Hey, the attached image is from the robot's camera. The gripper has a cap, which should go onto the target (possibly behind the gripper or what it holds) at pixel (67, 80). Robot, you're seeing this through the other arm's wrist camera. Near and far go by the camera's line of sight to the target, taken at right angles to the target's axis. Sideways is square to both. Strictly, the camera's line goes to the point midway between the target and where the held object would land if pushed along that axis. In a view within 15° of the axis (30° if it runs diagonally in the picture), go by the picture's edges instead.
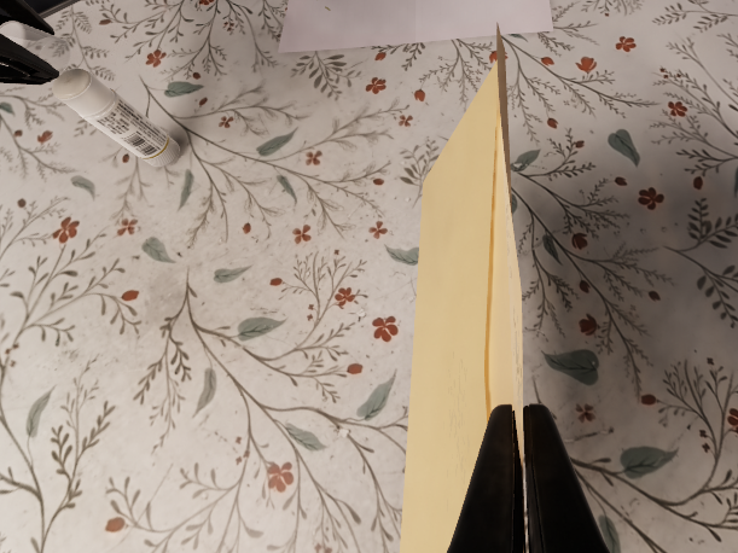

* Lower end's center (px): [54, 58]
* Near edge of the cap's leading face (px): [66, 67]
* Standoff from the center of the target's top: 11.1 mm
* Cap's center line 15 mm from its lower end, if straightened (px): [32, 41]
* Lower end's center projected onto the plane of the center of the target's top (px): [69, 70]
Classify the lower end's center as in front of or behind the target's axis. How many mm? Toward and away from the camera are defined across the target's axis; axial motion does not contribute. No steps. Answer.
Behind, 7.0 mm
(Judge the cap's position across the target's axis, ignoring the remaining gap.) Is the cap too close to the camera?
No.
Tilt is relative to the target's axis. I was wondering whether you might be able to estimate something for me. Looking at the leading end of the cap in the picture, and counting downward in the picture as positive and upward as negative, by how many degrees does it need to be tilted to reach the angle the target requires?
+20°
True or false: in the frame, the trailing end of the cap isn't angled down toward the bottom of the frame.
False
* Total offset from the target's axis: 8.8 mm
